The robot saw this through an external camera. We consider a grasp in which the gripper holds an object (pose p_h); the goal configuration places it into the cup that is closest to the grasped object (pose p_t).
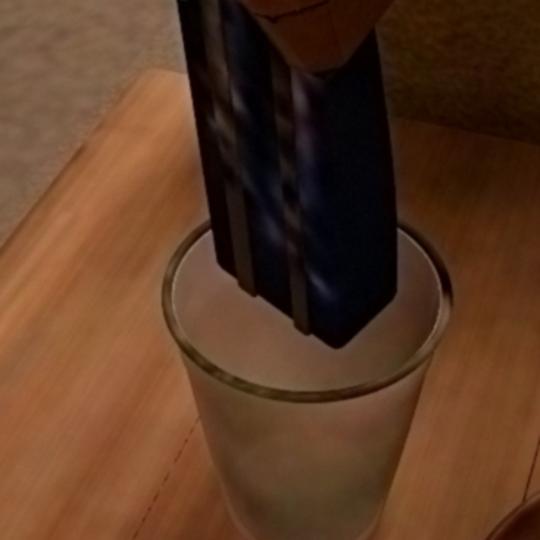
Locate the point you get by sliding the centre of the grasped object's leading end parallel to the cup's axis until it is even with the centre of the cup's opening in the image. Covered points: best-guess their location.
[304, 327]

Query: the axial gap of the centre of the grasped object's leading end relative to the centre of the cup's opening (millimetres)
21.9 mm

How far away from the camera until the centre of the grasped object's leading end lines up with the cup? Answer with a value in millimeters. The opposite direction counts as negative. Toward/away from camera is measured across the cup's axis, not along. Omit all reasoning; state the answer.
20.7

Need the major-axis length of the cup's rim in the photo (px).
273 px

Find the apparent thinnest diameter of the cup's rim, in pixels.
193 px

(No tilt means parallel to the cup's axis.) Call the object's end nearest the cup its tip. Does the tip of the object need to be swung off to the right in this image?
No.

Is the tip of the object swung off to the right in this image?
Yes.

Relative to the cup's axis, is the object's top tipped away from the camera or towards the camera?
towards

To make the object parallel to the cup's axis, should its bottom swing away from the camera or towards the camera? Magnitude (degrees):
towards, 7°

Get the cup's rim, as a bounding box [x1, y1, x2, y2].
[170, 196, 443, 390]

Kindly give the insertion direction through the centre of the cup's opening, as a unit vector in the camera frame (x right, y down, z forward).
[0.04, 0.77, 0.64]

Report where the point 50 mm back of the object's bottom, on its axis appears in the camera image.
[297, 183]

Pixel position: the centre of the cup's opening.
[306, 285]

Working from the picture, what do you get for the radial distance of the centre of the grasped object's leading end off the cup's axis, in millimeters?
20.7 mm
